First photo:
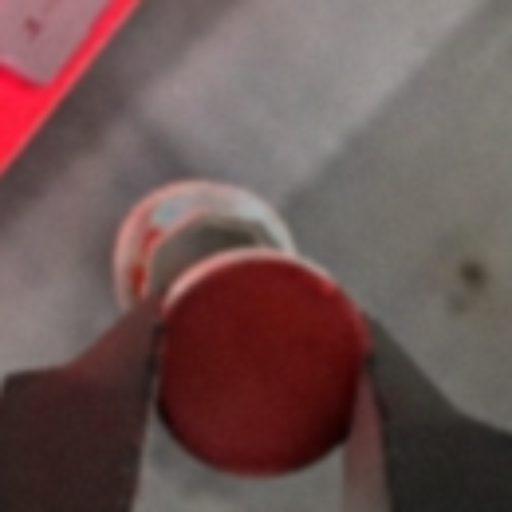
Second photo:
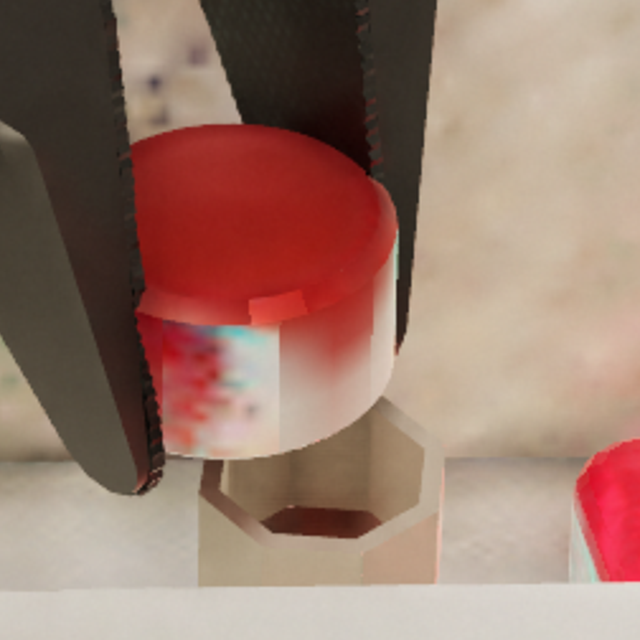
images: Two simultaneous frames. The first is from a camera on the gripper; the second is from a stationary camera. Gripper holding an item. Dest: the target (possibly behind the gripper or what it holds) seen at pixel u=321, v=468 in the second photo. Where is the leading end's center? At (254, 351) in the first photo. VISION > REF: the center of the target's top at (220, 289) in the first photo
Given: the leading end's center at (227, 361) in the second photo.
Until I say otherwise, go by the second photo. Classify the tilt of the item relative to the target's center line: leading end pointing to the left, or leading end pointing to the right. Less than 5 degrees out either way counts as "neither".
neither

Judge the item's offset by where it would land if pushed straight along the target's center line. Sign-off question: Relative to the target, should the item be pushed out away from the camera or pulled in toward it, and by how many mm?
In toward the camera, 1.6 mm

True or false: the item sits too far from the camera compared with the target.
True

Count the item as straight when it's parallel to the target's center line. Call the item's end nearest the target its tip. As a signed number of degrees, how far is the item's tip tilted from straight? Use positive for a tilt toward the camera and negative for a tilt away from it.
+3°

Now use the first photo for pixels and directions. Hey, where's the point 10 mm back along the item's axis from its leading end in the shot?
(260, 368)

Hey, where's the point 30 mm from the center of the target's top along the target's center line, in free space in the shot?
(243, 317)

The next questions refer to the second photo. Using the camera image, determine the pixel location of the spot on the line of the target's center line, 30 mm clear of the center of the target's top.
(330, 129)

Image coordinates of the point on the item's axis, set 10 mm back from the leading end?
(226, 243)

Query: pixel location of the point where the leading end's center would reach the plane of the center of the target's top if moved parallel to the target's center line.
(226, 452)

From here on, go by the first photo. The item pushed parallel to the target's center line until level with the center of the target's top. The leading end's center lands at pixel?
(247, 341)
